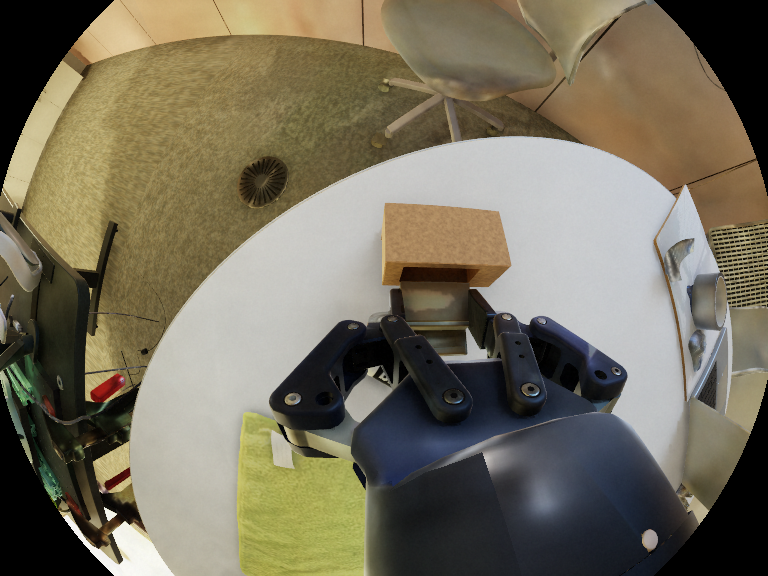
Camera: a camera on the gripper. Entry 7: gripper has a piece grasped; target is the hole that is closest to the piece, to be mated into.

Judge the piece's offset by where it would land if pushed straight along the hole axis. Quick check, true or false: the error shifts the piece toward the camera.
False
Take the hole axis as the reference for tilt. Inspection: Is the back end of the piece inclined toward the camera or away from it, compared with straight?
The back end is inclined 2° toward the camera.
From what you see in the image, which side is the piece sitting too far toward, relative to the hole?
The left
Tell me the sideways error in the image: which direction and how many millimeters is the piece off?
Left, 4.3 mm
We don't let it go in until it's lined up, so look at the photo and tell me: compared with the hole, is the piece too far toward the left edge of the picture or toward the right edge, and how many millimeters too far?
Toward the left edge, 4.3 mm
